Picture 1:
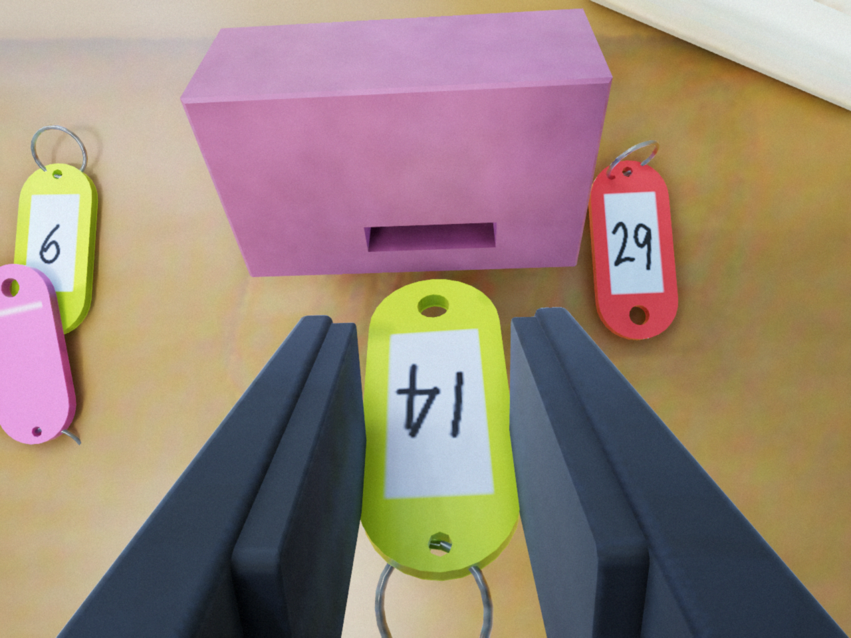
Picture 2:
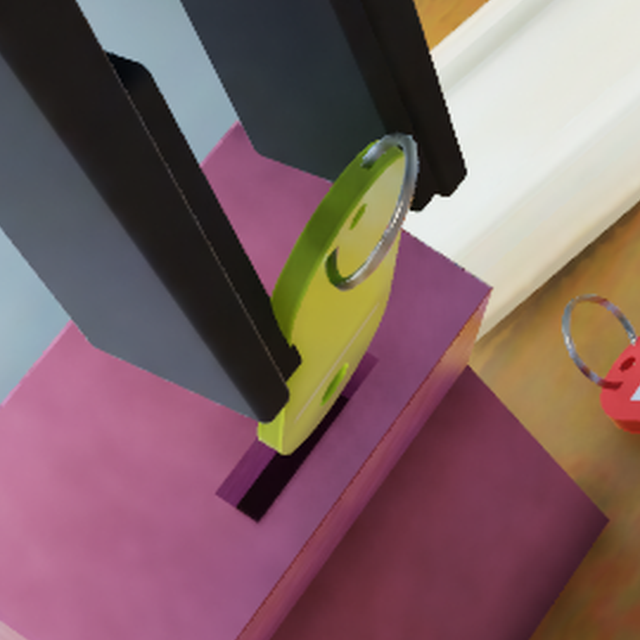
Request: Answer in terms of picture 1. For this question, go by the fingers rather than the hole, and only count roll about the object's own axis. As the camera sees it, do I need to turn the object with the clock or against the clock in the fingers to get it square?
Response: with

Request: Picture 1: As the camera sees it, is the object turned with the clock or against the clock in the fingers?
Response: against

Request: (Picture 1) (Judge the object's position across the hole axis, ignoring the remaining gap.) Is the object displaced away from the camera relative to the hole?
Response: Yes

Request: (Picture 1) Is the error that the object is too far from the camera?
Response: Yes

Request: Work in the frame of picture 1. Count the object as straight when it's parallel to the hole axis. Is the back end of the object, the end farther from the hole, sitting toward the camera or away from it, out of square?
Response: Toward the camera

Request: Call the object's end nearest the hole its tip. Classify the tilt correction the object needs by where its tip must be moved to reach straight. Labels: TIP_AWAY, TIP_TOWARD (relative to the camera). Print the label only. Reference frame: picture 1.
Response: TIP_TOWARD

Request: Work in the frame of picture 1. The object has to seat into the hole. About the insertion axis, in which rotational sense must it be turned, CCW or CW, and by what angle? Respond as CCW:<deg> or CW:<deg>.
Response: CW:2

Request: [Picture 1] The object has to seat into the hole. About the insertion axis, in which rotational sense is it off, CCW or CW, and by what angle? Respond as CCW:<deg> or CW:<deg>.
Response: CCW:2
